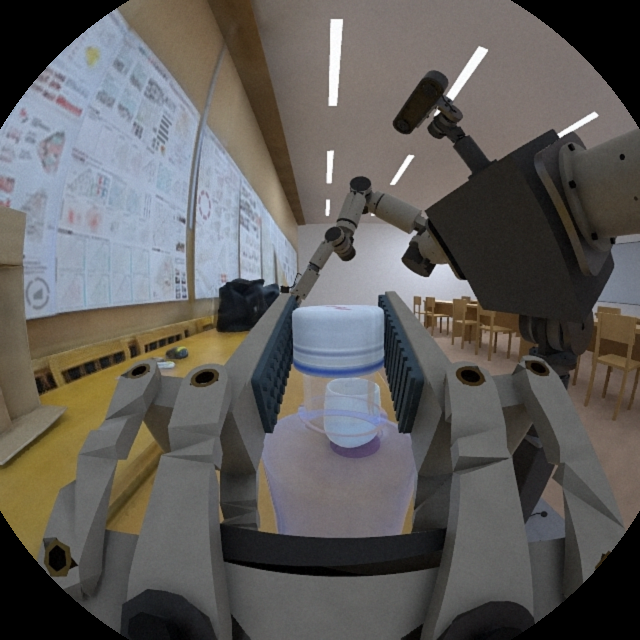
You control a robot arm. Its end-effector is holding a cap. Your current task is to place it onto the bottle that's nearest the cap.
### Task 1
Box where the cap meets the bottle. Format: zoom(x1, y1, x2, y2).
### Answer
zoom(250, 300, 400, 450)
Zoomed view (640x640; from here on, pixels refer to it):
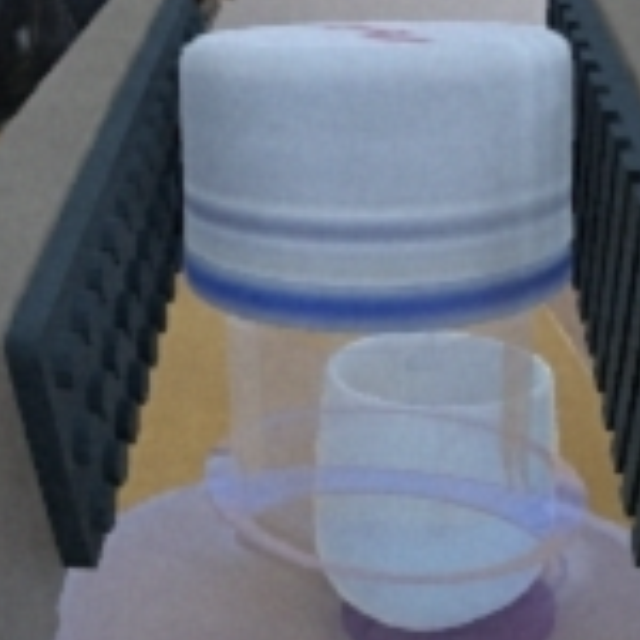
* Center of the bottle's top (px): (378, 302)
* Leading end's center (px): (379, 270)
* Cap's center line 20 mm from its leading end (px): (375, 42)
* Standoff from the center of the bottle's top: 0.0035 m
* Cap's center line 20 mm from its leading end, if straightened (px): (374, 42)
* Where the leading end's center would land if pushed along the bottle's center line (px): (379, 308)
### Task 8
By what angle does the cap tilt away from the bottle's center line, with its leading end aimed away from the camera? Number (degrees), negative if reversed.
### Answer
0
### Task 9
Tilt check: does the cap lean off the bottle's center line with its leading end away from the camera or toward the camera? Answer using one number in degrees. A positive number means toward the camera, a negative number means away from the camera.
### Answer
0
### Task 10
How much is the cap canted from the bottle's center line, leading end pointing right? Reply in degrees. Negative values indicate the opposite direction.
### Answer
0
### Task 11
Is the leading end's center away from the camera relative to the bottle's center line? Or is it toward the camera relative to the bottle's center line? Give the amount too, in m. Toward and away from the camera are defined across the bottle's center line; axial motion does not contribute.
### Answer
Toward, 0.0016 m
